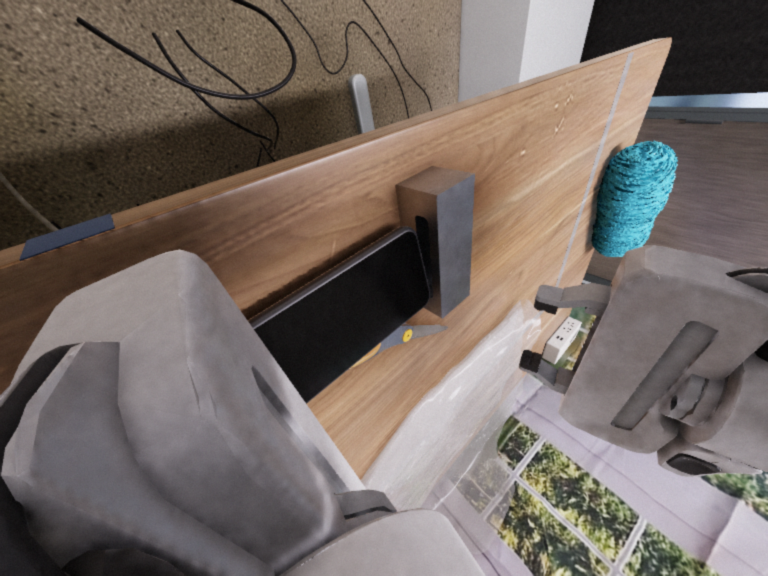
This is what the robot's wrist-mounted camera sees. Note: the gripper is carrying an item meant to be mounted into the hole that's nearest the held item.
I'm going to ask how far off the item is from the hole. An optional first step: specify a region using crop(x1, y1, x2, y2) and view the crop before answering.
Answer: crop(250, 180, 470, 400)
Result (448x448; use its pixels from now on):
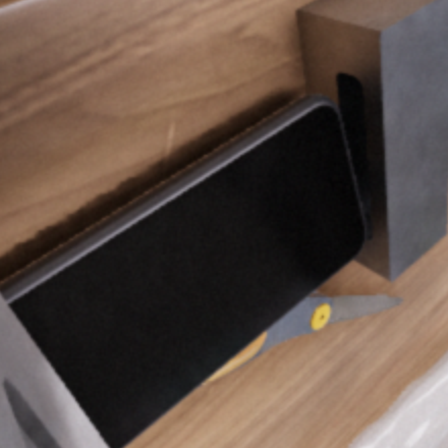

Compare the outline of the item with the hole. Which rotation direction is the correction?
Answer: Clockwise

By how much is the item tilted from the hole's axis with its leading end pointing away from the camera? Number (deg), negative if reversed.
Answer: -1

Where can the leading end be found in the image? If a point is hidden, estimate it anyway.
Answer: (349, 169)

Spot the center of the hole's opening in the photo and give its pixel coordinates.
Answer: (356, 164)

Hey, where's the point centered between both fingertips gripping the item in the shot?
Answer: (28, 394)

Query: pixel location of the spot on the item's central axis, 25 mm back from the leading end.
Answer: (304, 201)

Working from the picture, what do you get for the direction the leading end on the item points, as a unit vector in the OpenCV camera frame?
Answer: [0.74, -0.53, 0.42]

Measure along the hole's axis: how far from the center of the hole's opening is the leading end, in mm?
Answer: 2 mm

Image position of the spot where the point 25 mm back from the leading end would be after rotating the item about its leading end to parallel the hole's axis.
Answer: (305, 201)

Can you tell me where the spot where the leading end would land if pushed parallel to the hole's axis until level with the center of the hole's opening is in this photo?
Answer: (352, 167)

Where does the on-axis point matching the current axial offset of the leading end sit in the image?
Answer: (352, 166)

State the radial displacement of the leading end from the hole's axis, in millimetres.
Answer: 3

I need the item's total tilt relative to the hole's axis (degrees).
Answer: 1
